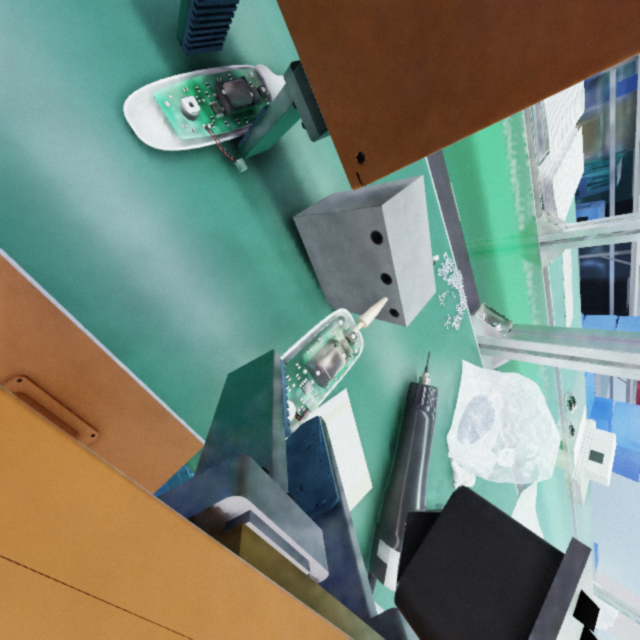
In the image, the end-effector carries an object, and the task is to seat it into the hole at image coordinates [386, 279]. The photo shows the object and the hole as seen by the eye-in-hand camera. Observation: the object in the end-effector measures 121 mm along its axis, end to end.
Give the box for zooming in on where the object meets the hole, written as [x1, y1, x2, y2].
[330, 250, 430, 350]
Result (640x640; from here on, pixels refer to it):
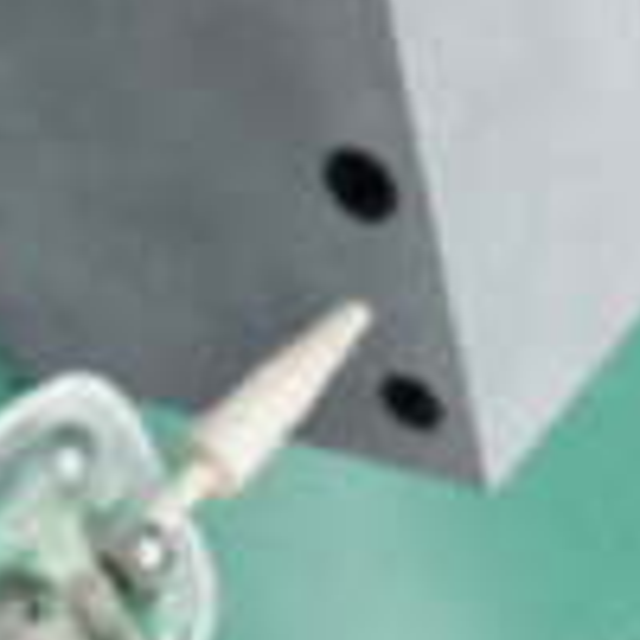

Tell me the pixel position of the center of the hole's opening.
(360, 185)

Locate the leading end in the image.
(356, 312)

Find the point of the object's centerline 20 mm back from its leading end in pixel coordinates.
(235, 438)

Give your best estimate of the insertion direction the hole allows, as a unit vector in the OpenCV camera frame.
[0.67, -0.61, 0.43]

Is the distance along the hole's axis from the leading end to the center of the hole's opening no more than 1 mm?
No

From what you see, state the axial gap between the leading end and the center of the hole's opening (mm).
7.3

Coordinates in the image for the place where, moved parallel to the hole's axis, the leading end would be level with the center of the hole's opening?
(397, 269)

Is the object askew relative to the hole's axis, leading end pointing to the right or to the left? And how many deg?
0°

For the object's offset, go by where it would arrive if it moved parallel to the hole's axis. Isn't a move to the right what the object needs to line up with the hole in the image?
No

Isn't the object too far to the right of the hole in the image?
Yes

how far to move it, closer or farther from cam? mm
closer, 5.0 mm

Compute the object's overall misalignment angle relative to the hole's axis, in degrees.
1
